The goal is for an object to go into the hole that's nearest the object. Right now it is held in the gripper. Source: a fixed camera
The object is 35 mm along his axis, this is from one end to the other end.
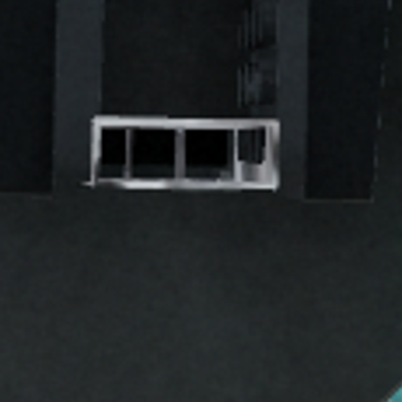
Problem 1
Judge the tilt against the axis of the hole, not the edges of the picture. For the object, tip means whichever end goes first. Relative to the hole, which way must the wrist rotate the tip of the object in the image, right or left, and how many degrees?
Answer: Right, 2 degrees
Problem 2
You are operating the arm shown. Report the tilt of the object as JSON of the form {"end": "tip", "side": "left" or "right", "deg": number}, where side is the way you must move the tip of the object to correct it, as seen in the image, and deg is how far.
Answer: {"end": "tip", "side": "right", "deg": 2}
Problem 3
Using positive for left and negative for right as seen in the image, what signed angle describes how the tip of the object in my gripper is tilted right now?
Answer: 2°
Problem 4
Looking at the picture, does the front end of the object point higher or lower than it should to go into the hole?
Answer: lower
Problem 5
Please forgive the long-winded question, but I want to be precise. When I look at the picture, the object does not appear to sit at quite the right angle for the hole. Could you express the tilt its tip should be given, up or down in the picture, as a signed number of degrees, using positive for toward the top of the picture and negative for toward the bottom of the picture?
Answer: +5°
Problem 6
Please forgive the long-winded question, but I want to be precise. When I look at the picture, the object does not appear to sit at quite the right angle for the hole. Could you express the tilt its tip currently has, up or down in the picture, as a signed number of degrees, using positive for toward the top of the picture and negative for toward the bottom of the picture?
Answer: -5°
